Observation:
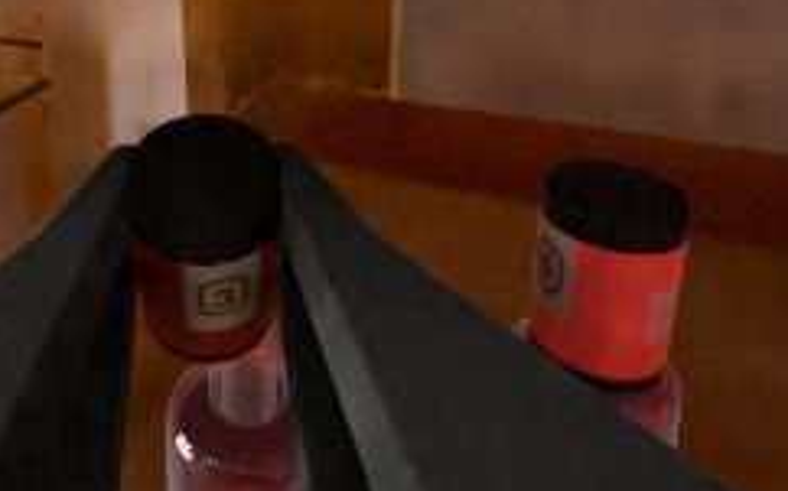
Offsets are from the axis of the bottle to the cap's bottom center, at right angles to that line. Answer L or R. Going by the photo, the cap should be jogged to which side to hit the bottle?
R
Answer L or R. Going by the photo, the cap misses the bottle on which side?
L
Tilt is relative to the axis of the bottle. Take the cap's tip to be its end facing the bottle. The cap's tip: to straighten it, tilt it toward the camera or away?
Toward, by 23°.
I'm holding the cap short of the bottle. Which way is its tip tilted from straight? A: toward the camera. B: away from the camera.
B
